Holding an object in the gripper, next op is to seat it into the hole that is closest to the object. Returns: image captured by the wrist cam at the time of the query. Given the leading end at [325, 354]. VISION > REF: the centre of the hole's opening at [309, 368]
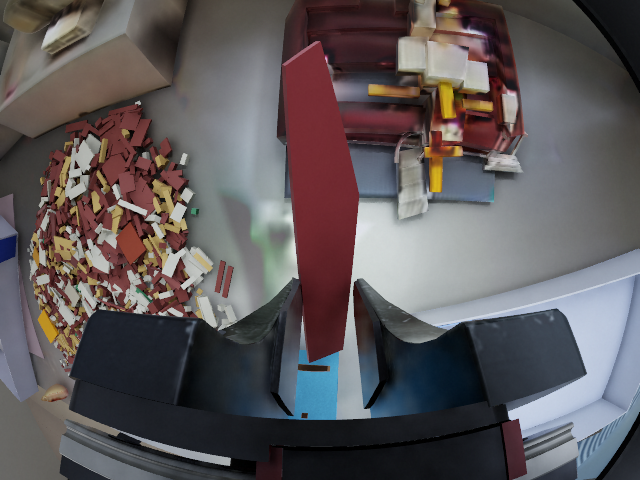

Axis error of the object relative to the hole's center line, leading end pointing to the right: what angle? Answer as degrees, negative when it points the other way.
+1

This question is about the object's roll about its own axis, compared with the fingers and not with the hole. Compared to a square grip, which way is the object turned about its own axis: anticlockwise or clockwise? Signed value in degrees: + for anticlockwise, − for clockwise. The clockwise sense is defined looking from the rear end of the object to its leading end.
+24
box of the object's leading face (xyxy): [307, 345, 343, 363]
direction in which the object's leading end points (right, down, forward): [0.02, 0.76, 0.65]
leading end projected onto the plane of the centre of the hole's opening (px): [325, 372]

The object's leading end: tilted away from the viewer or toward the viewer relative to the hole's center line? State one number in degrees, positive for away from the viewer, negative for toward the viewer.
+7

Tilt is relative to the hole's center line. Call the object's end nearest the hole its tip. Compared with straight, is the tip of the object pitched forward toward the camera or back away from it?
The tip is pitched back away from the camera.
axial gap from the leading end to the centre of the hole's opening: 28 mm

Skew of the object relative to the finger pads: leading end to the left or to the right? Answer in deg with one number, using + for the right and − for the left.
0

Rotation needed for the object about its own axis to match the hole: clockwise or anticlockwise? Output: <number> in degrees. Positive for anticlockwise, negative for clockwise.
-28

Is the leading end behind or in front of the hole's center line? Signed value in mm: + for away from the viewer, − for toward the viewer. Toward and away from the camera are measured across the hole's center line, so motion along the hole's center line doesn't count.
-5

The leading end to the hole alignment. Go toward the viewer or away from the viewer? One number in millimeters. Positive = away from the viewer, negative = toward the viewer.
+5
